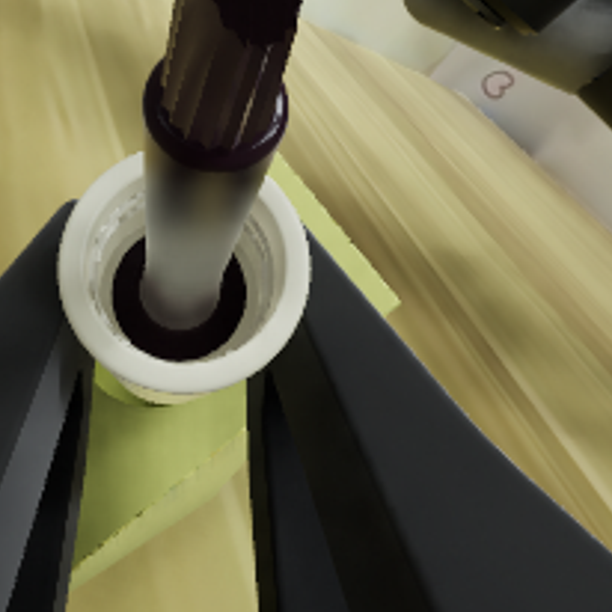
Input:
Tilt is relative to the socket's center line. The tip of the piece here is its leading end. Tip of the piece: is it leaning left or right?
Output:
Right.

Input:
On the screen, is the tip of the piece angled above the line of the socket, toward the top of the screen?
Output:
Yes

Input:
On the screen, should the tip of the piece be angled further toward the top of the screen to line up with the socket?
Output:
No

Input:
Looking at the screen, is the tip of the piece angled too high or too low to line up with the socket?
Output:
Too high

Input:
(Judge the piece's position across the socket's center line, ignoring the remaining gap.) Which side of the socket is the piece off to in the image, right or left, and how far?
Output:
Right, 1.6 mm

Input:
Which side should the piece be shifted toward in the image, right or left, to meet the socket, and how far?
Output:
Left, 1.6 mm

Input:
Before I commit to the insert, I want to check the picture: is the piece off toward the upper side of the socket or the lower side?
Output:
It's off toward the lower side in the picture.

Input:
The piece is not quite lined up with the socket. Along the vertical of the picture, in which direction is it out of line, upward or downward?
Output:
Downward

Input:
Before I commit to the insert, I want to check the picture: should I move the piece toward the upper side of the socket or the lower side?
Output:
Move it toward the upper side in the picture.
